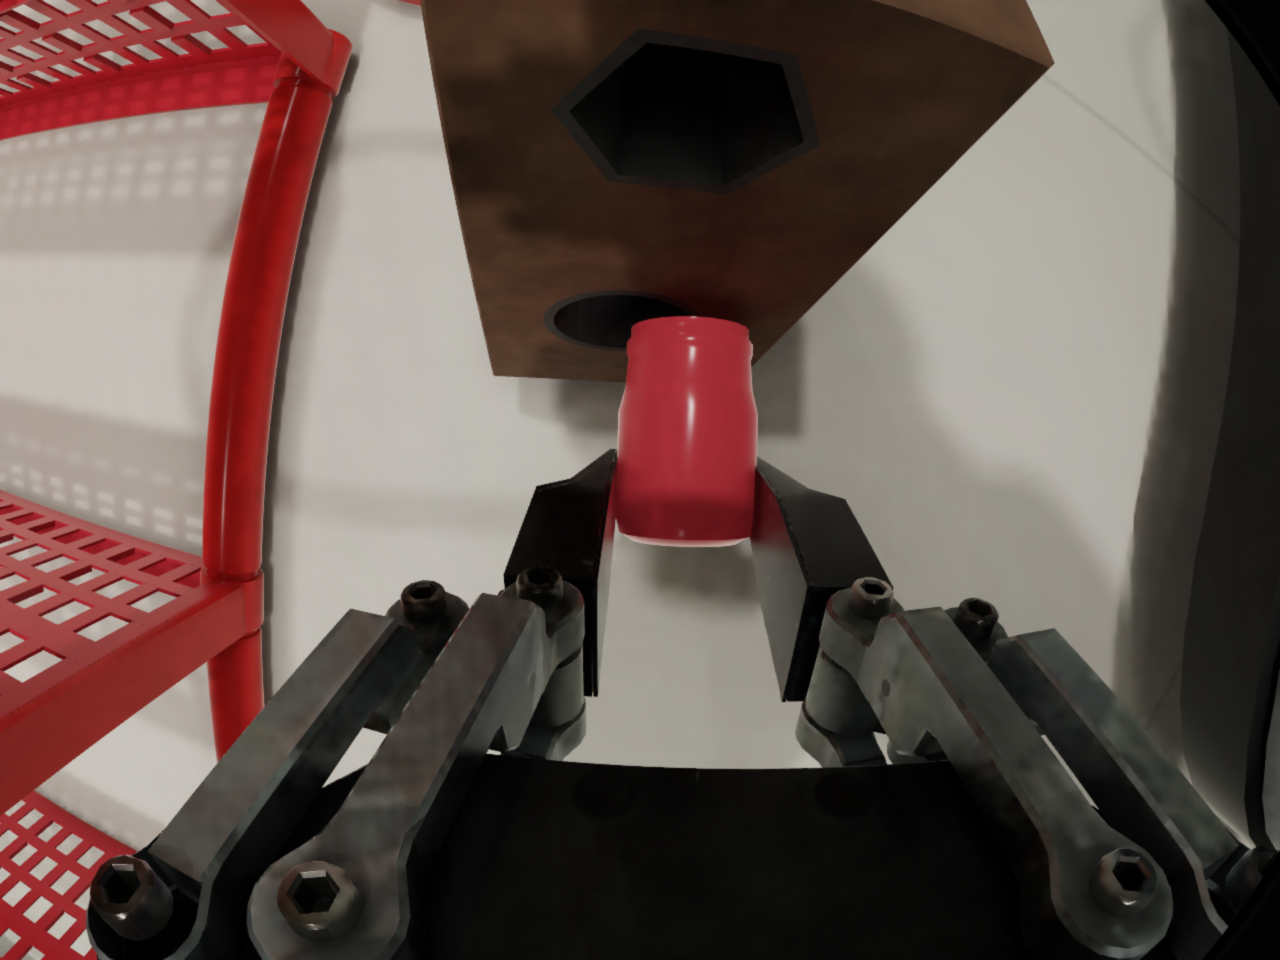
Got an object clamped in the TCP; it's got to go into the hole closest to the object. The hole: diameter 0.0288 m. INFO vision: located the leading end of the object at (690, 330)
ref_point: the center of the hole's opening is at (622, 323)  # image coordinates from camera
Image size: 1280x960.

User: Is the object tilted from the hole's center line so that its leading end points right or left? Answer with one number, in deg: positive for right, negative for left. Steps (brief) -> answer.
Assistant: Leading end at (690, 330)
30 mm back along its center line: (686, 480)
If it were straight, that would be at (689, 478)
The difference has a component of 2.2 px left
At about 5.16 px/mm, that's 2.2 / 5.16 = 0.4 mm
Its back end leans asin(0.4 / 30) = 1° that way, so its leading end points right
=> 1
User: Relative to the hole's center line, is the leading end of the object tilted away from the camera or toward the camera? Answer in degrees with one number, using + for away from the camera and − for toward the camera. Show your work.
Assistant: If it were straight, the object would be seen about 68° from end-on
It's seen about 77° from end-on
Its back end leans 77 - 68 = 9° away from the camera, so its leading end points toward the camera
=> -9
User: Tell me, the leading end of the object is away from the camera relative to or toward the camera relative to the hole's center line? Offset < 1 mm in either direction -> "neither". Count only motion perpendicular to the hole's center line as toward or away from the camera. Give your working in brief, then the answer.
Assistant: Leading end at (690, 330), hole at (622, 323)
Gap along the axis ≈ 3.3 mm
Pushed straight in, it lands at (690, 315)
Its miss has a component of 9.3 px toward the camera
Scale that way ≈ 1.88 px/mm
Offset = 9.3 / 1.88 = 4.9 mm
=> toward
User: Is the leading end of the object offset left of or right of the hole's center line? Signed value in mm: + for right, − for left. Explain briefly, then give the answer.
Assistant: Leading end at (690, 330), hole at (622, 323)
Gap along the axis ≈ 3.3 mm
Pushed straight in, it lands at (690, 315)
Its miss has a component of 67.4 px right
Scale that way ≈ 4.87 px/mm
Offset = 67.4 / 4.87 = 13.8 mm
=> 13.8
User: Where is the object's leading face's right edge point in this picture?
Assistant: (748, 333)
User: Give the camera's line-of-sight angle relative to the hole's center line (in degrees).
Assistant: 68°
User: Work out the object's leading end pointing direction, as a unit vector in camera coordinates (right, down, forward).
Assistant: [0.03, -1.00, -0.01]
